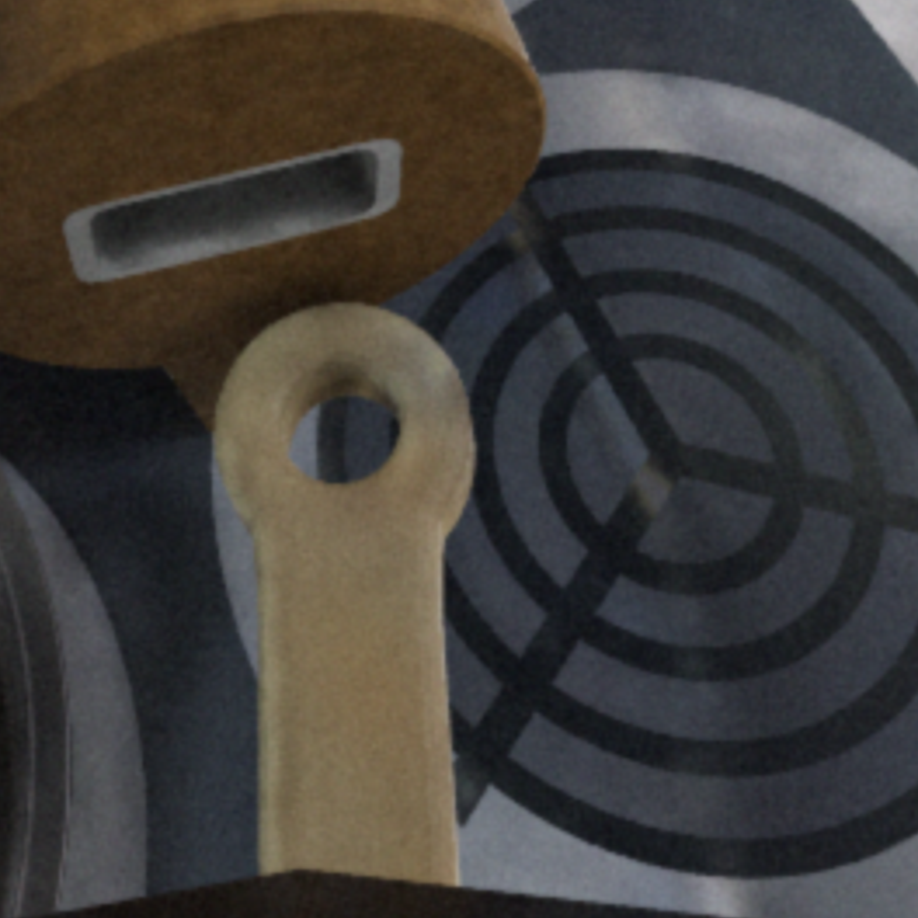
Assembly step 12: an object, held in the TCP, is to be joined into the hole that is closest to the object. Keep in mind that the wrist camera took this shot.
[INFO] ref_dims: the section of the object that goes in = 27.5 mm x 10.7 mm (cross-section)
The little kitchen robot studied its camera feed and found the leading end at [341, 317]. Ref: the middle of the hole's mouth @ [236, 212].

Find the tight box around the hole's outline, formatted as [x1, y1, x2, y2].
[90, 150, 378, 271]
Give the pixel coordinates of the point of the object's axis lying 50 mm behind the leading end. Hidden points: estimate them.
[357, 830]
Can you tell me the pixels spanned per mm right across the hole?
9.5
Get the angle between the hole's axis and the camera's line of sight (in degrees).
61 degrees
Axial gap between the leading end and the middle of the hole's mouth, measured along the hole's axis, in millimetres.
4 mm
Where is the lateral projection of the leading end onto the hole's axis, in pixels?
[246, 250]
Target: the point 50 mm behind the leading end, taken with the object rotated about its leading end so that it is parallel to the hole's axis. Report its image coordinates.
[491, 815]
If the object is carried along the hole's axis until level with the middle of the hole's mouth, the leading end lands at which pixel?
[331, 282]
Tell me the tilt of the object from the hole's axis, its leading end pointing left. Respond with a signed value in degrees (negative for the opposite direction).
-14
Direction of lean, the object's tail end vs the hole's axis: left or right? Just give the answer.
Left
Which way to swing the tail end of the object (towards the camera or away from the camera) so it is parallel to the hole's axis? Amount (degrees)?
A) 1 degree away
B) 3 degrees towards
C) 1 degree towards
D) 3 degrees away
D
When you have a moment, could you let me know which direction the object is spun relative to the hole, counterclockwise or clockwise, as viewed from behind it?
Counterclockwise
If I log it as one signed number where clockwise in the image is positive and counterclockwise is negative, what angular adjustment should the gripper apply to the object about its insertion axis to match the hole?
7°
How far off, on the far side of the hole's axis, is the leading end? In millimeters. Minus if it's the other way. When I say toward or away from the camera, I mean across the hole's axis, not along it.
+22
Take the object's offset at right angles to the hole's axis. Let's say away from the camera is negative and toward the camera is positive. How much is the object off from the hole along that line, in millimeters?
-22 mm
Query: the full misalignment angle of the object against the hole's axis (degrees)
14 degrees
